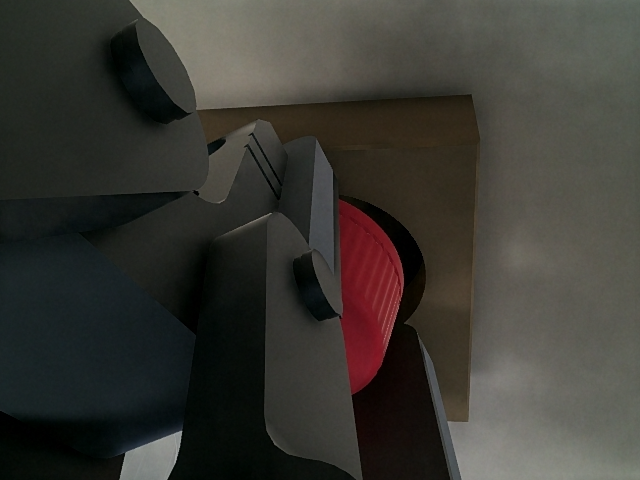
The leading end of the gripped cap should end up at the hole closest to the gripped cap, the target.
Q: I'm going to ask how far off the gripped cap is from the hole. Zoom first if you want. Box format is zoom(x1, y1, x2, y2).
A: zoom(180, 100, 540, 460)
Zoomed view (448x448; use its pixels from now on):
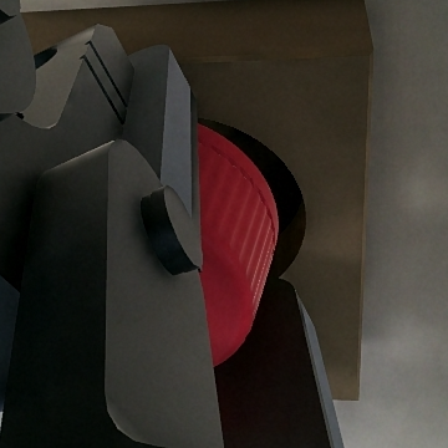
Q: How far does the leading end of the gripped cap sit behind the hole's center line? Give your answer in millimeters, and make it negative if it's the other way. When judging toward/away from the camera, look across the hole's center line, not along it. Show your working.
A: Leading end at (163, 211), hole at (184, 219)
Gap along the axis ≈ 4.5 mm
Pushed straight in, it lands at (168, 190)
Its miss has a component of 25.5 px toward the viewer
Scale that way ≈ 5.88 px/mm
Offset = 25.5 / 5.88 = 4.3 mm
Answer: -4.3
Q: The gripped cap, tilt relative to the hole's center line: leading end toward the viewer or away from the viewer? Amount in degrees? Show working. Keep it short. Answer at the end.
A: If it were straight, the gripped cap would be seen about 39° from end-on
It's seen about 42° from end-on
Its tail end leans 42 - 39 = 3° away from the viewer, so its leading end points toward the viewer
Answer: 3° toward
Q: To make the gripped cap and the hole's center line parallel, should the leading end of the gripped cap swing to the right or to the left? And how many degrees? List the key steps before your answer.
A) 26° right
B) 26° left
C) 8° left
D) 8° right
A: Leading end at (163, 211)
10 mm back along its center line: (139, 263)
If it were straight, that would be at (151, 263)
The difference has a component of 11.7 px to the left
At about 8.59 px/mm, that's 11.7 / 8.59 = 1.4 mm
Its tail end leans asin(1.4 / 10) = 8° that way, so its leading end points to the right
Answer: C
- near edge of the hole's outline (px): (206, 119)
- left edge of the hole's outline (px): (67, 195)
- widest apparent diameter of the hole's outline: 241 px
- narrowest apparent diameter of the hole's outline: 186 px
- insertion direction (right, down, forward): [0.13, -0.58, 0.81]
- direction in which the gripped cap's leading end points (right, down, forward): [0.26, -0.57, 0.78]
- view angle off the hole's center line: 39°
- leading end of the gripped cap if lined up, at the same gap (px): (180, 240)
